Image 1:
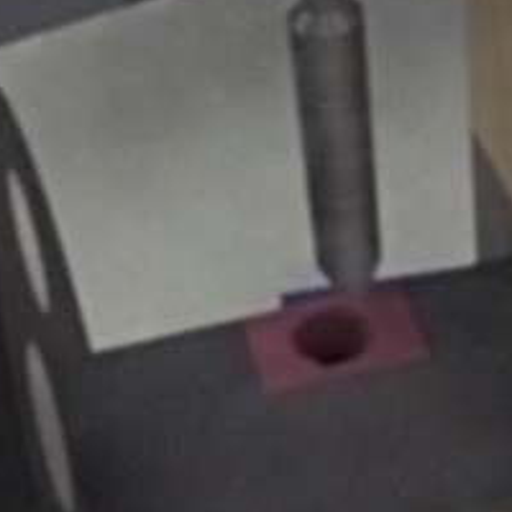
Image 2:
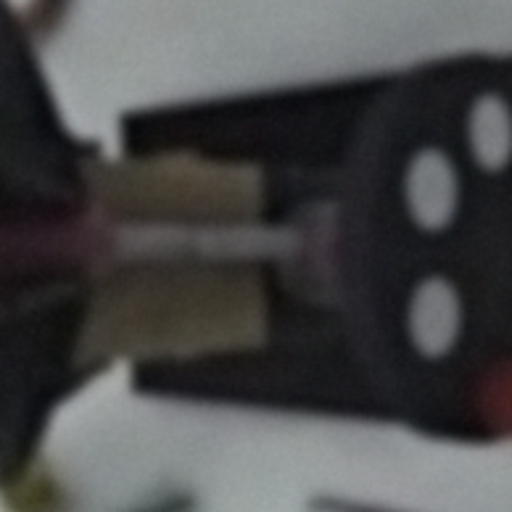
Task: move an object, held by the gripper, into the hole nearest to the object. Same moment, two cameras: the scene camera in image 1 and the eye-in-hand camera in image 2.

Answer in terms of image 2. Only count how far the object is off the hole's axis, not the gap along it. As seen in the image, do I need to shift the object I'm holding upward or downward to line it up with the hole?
downward

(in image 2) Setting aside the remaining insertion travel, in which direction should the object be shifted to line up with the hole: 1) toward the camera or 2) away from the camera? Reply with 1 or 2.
1
